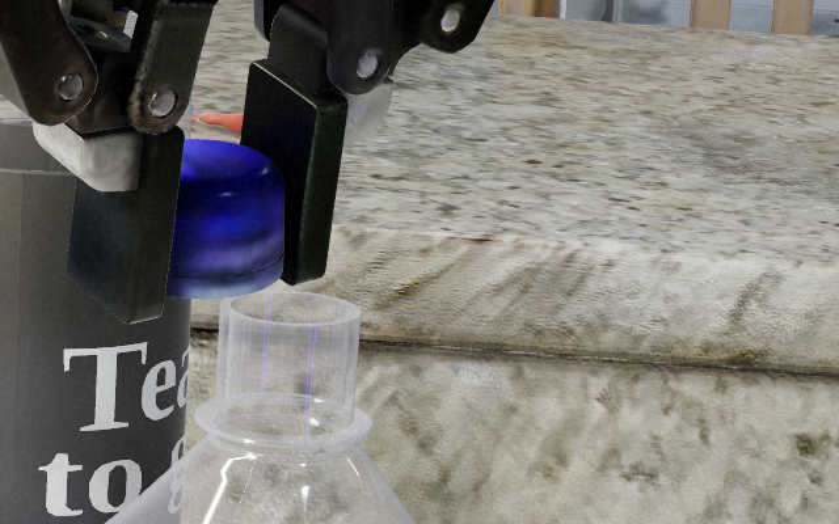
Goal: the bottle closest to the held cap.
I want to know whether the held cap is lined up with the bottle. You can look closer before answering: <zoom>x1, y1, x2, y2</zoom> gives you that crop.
<zoom>0, 24, 500, 524</zoom>
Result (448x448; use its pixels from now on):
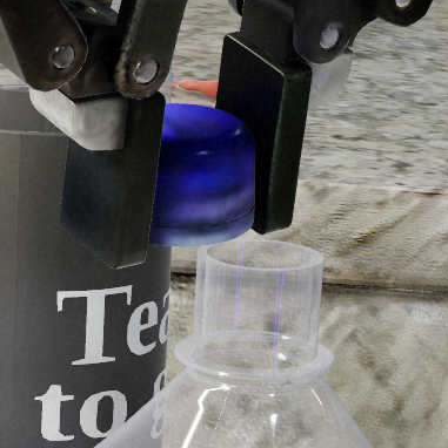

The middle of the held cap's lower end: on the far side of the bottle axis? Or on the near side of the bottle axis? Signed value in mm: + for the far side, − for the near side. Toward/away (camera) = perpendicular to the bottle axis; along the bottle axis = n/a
6.2

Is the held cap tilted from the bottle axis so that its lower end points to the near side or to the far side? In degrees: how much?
Far side, 9°

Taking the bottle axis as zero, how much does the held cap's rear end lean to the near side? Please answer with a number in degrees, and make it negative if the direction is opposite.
9

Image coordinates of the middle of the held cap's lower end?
(177, 217)

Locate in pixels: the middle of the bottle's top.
(260, 254)

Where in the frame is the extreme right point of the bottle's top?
(324, 257)

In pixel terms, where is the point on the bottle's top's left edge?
(197, 250)

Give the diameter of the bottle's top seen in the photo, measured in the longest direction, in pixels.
127 px

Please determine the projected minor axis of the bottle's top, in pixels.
32 px

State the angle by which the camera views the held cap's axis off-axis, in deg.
68°

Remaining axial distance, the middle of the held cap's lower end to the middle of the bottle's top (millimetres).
5.1 mm

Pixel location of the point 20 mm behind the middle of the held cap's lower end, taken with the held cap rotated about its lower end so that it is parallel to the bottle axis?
(182, 120)

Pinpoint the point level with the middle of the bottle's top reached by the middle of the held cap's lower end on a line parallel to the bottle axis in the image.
(176, 242)
